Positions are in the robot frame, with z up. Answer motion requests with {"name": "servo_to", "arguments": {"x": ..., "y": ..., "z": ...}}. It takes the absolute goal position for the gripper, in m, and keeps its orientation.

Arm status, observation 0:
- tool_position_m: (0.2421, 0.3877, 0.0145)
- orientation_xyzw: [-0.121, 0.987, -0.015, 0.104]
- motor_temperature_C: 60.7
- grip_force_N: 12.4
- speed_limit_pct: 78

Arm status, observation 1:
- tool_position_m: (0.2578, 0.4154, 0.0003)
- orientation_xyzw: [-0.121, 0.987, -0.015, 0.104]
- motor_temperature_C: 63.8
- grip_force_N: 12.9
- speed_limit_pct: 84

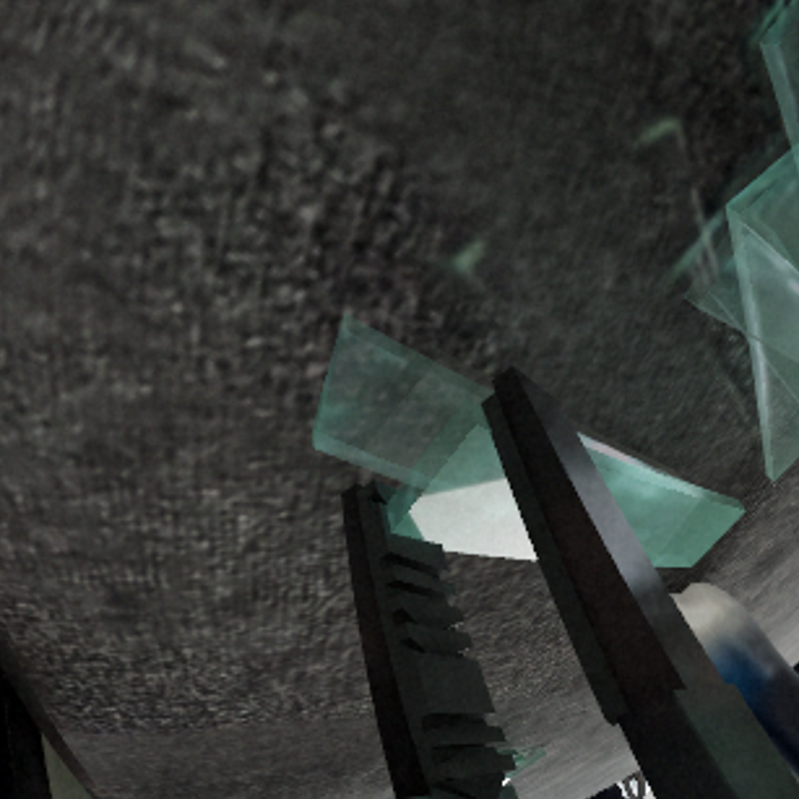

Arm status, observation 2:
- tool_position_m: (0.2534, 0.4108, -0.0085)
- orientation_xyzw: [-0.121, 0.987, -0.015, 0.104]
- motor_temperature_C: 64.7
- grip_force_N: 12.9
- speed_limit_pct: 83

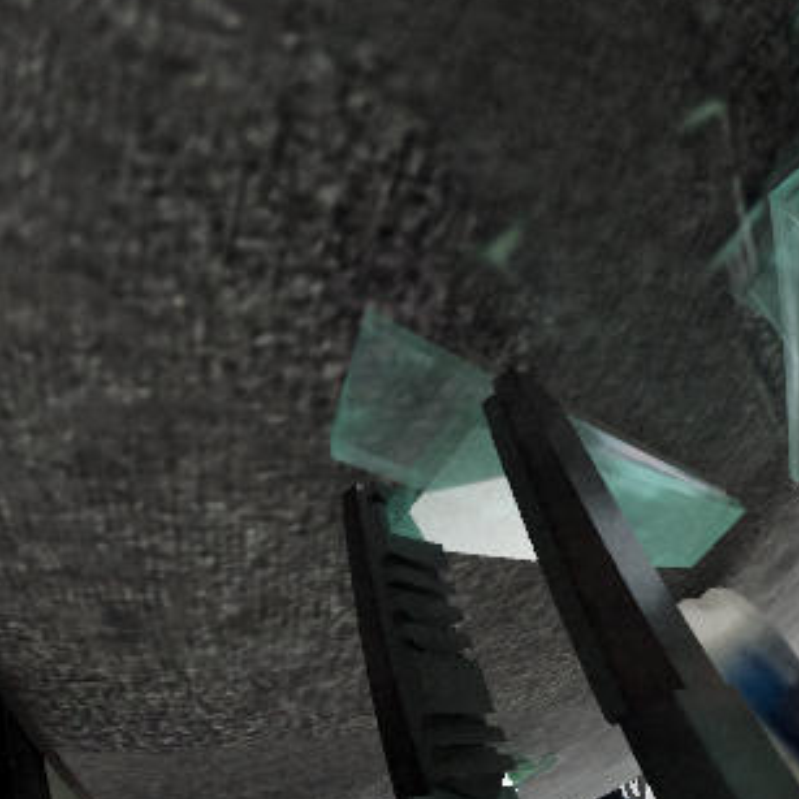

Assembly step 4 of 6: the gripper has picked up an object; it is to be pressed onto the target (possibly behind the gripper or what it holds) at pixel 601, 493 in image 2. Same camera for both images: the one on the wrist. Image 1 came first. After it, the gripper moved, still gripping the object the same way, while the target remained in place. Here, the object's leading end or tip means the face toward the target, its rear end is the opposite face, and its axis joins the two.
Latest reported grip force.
12.9 N

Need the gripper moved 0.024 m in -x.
{"name": "servo_to", "arguments": {"x": 0.2294, "y": 0.4108, "z": -0.0085}}
